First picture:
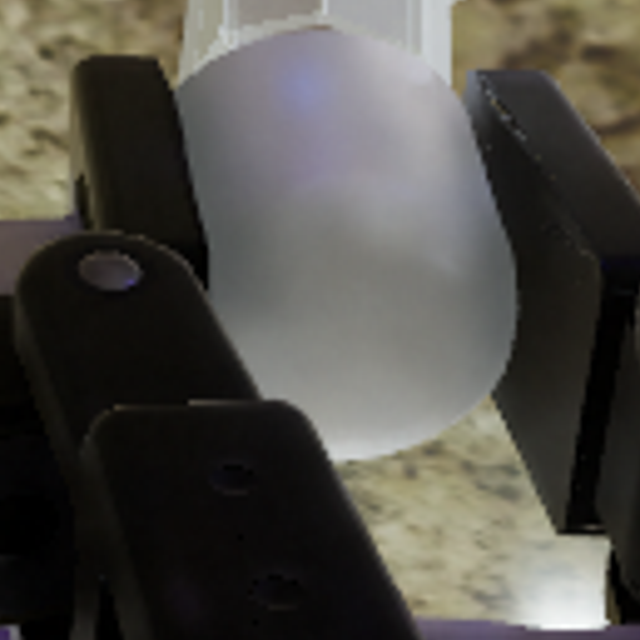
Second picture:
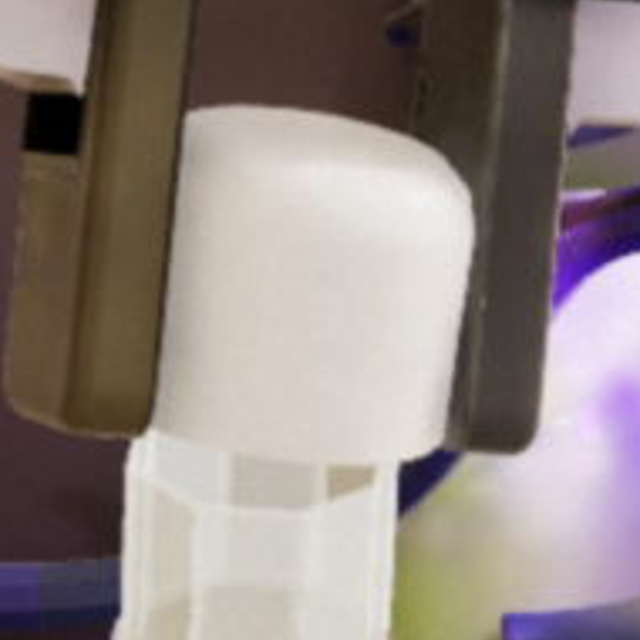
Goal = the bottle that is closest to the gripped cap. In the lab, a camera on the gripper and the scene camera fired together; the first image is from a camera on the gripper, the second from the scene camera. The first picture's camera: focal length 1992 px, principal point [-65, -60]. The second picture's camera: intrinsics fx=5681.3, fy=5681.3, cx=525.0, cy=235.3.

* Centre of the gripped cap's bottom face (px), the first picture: [304, 168]
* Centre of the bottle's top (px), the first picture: [311, 112]
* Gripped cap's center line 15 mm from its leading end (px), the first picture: [332, 287]
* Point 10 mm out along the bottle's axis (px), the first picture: [306, 198]
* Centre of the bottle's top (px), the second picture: [263, 452]
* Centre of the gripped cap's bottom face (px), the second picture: [269, 410]
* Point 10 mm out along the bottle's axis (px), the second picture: [267, 343]
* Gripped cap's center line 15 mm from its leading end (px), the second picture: [298, 234]
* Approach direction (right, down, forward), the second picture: [-0.05, 0.90, 0.44]
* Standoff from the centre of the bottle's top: 5 mm
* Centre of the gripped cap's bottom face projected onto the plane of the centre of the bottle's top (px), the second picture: [267, 463]
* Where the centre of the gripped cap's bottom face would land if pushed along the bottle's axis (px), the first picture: [307, 127]

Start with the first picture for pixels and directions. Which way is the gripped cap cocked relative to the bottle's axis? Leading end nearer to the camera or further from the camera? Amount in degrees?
Further, 9°

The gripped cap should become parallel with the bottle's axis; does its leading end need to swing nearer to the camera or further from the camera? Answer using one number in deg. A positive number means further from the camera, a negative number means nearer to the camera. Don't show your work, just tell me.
-9

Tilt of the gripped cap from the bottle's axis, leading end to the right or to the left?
Left

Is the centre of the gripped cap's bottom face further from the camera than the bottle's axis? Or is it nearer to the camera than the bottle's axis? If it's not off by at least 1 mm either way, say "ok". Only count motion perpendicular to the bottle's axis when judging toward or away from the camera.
Further

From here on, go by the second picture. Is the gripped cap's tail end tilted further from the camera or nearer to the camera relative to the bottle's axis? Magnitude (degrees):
Further, 12°

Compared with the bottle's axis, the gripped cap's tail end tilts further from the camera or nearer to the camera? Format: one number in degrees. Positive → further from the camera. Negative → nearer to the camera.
12
